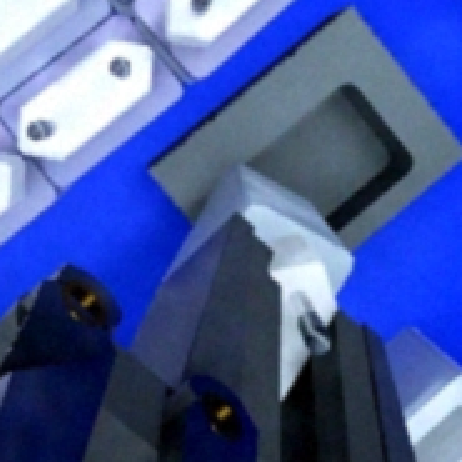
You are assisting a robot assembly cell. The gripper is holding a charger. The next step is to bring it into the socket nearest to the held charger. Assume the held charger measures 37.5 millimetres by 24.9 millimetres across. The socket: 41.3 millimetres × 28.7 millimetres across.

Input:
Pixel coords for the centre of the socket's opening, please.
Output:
[322, 172]

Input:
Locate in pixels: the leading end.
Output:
[237, 247]

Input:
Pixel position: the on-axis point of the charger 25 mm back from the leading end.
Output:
[248, 280]

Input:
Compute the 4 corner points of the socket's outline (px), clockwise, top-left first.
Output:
[224, 180], [350, 77], [418, 164], [295, 267]

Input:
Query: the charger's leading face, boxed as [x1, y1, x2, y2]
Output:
[157, 158, 318, 333]

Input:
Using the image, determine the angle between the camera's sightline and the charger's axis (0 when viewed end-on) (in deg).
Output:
18

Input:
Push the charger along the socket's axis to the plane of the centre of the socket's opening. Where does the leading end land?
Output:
[236, 245]

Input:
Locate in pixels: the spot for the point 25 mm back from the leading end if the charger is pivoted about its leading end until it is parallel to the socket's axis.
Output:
[250, 267]

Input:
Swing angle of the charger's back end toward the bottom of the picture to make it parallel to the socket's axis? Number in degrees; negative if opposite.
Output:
-7

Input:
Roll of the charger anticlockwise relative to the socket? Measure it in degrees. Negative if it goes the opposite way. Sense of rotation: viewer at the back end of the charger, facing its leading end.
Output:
22

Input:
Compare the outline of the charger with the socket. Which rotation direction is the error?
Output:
Counterclockwise

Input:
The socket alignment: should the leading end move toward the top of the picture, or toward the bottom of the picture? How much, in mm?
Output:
18.2 mm up

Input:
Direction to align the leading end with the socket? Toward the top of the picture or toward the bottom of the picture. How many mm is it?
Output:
18.2 mm up

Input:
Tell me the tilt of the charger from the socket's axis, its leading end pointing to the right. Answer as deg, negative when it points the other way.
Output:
1

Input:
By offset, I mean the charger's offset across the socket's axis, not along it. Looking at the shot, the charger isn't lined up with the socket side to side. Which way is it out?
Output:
Left

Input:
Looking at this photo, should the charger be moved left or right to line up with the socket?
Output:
It should be moved right.
